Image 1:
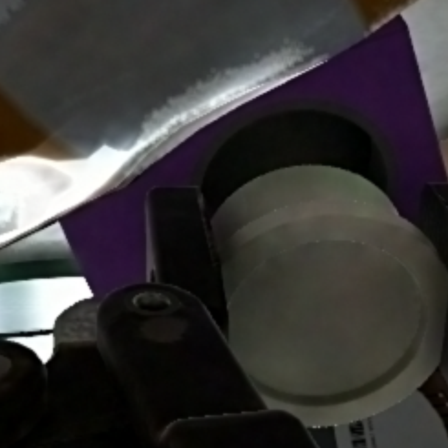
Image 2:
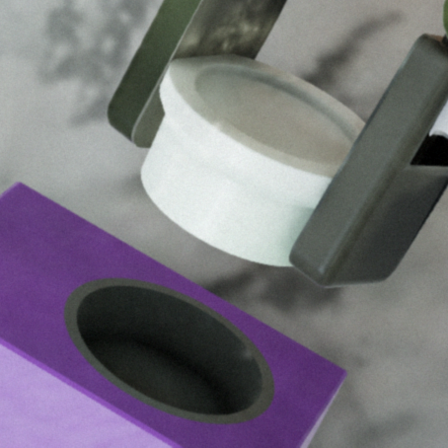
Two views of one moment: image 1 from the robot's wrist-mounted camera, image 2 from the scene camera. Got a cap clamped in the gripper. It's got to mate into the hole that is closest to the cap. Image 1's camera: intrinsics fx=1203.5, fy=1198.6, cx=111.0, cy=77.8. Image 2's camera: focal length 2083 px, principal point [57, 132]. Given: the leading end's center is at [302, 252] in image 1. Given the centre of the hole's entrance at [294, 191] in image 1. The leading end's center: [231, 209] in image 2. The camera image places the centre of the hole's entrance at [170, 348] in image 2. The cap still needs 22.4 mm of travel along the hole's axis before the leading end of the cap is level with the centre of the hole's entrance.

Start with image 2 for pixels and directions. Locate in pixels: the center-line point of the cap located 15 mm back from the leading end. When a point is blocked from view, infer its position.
[273, 123]

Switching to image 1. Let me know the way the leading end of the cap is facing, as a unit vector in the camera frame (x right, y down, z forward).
[-0.03, -0.44, 0.90]

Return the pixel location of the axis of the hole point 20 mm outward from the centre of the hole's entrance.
[320, 266]

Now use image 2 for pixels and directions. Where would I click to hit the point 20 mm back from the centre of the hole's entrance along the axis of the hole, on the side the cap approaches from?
[223, 240]

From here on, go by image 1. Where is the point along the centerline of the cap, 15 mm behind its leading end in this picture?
[322, 317]

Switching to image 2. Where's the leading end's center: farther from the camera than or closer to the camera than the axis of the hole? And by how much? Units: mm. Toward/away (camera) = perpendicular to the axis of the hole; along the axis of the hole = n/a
farther, 5 mm

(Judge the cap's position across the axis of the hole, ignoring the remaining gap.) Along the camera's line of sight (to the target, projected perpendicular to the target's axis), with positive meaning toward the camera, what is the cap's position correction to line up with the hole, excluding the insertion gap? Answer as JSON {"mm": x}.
{"mm": 5}

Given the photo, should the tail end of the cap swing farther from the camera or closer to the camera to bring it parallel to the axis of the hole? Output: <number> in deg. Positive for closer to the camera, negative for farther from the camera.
2.1

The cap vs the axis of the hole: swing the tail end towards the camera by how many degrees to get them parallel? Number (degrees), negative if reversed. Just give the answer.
2.1

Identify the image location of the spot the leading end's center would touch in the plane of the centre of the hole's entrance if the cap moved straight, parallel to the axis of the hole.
[171, 328]

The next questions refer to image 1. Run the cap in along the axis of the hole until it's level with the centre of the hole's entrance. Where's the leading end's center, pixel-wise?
[274, 168]
